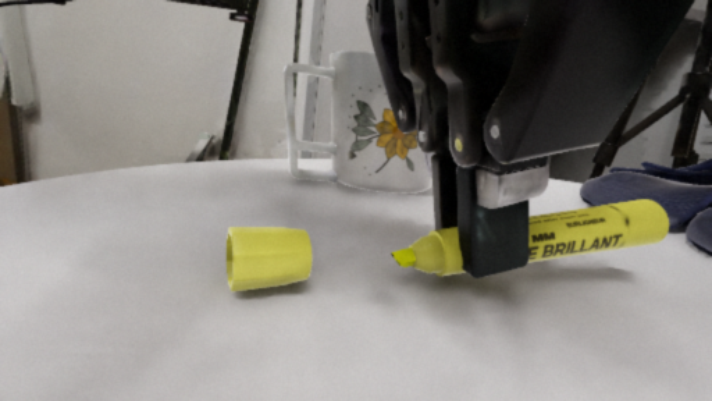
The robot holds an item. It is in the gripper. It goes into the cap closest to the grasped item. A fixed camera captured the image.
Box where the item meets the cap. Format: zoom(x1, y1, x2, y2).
zoom(230, 110, 470, 350)
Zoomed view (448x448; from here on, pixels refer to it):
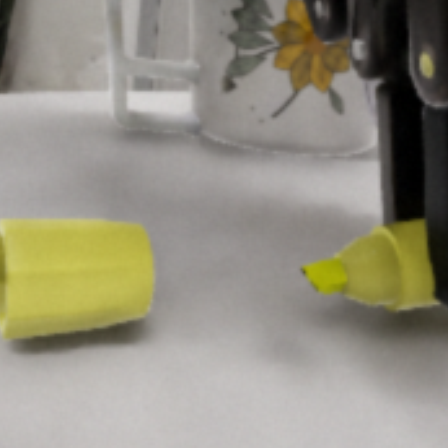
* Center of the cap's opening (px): (139,270)
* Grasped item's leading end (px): (303,277)
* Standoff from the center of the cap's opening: 29.1 mm
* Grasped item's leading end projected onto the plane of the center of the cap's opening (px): (151,288)
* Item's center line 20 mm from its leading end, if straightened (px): (394,270)

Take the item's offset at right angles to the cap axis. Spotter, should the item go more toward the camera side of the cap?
No

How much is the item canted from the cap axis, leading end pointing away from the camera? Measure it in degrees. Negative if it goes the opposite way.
+11.0

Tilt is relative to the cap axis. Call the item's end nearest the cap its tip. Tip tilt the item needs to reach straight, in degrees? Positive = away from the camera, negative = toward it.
-11.0°

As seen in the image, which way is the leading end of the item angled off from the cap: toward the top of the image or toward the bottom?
bottom

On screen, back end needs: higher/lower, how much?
Lower, 4.2°
